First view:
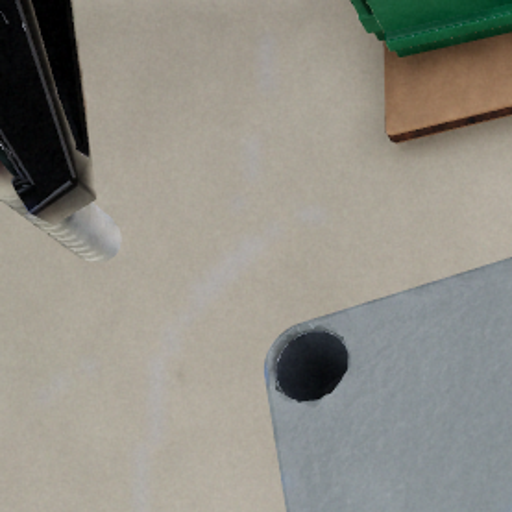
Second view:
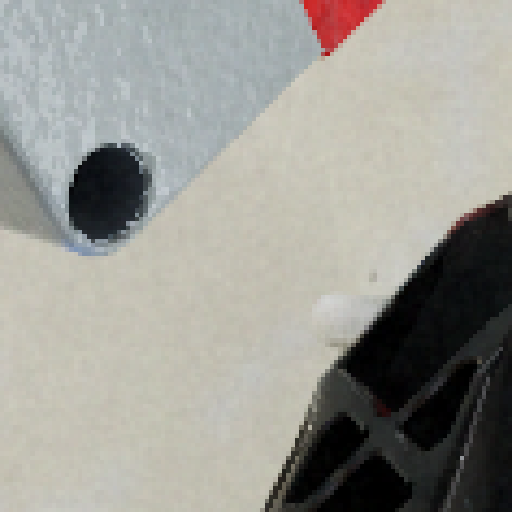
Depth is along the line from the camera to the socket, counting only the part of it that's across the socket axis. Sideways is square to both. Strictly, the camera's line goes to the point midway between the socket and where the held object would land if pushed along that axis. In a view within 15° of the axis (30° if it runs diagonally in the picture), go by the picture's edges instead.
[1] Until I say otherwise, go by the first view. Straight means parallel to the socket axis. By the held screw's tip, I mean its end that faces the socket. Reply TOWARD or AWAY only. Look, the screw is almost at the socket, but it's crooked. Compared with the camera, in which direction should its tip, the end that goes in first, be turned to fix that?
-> TOWARD

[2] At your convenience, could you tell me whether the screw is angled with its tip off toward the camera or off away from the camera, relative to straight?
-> Away

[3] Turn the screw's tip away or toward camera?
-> toward

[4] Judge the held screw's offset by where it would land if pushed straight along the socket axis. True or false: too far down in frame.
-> True

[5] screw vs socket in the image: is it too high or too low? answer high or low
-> low

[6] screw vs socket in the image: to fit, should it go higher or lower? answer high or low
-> high

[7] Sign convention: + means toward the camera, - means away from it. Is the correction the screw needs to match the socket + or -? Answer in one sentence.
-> The correction is +.

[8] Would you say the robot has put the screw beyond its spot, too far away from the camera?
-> Yes

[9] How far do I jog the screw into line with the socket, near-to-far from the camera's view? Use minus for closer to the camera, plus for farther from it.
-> -3.7 mm
